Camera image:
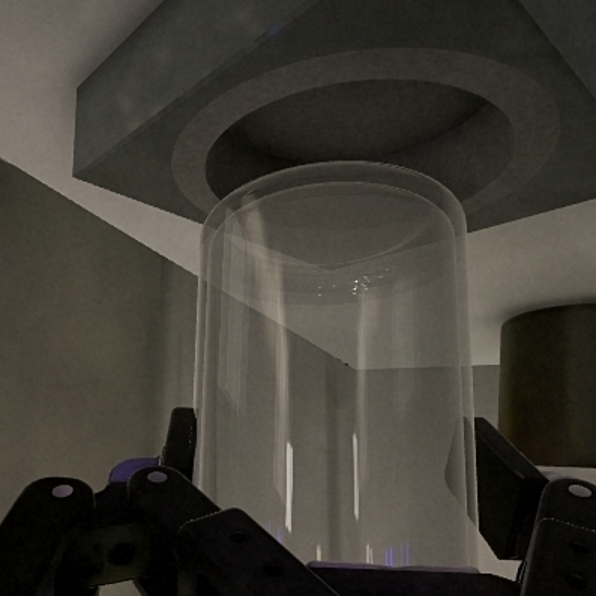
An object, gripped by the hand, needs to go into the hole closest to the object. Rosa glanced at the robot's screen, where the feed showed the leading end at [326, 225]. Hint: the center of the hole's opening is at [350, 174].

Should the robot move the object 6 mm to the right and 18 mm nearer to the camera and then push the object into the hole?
No. Swing the object's tail end 5° further from the camera, pivoting on its leading end. Then make that move, and push it straight in.
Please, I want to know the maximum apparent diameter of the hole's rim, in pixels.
313
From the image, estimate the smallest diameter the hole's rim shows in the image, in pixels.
147
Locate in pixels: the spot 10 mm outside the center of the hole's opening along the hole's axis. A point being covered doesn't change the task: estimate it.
[349, 211]
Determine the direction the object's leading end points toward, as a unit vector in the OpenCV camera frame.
[0.03, -0.99, 0.14]
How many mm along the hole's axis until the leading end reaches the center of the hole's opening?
6 mm
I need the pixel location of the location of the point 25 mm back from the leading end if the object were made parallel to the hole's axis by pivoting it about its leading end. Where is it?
[324, 308]
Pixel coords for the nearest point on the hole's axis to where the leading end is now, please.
[349, 196]
